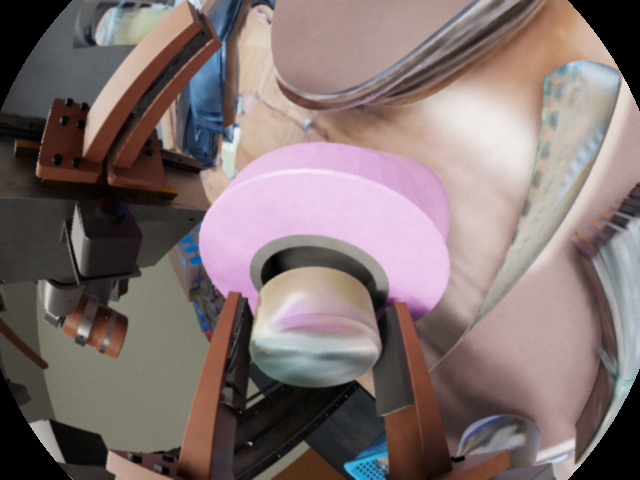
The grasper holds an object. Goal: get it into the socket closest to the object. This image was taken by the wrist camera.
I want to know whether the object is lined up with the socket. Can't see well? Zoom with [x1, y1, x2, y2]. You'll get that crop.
[200, 150, 430, 380]
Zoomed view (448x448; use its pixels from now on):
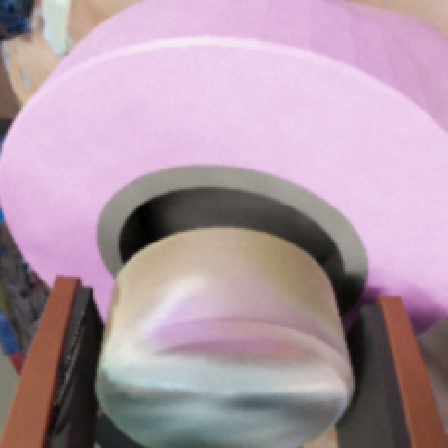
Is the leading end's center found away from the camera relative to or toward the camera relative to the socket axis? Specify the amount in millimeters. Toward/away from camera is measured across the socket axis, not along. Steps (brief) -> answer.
Leading end at [222, 319], socket at [229, 273]
Gap along the axis ≈ 9.5 mm
Pushed straight in, it lands at [229, 282]
Its miss has a component of 8.9 px away from the camera
Scale that way ≈ 2.59 px/mm
Offset = 8.9 / 2.59 = 3.4 mm
Final answer: Away, 3.4 mm
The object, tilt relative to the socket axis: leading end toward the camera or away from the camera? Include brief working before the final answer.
If it were straight, the object would be seen about 61° from end-on
It's seen about 49° from end-on
Its tail end leans 61 - 49 = 12° toward the camera, so its leading end points away from the camera
Final answer: Away
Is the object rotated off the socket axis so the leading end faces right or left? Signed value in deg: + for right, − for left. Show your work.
Leading end at [222, 319]
20 mm back along its center line: [224, 402]
If it were straight, that would be at [205, 409]
The difference has a component of 16.9 px right
At about 5.53 px/mm, that's 16.9 / 5.53 = 3.1 mm
Its tail end leans asin(3.1 / 20) = 9° that way, so its leading end points left
Final answer: -9
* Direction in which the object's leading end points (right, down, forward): [-0.03, -0.52, 0.85]
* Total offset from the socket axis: 3.5 mm
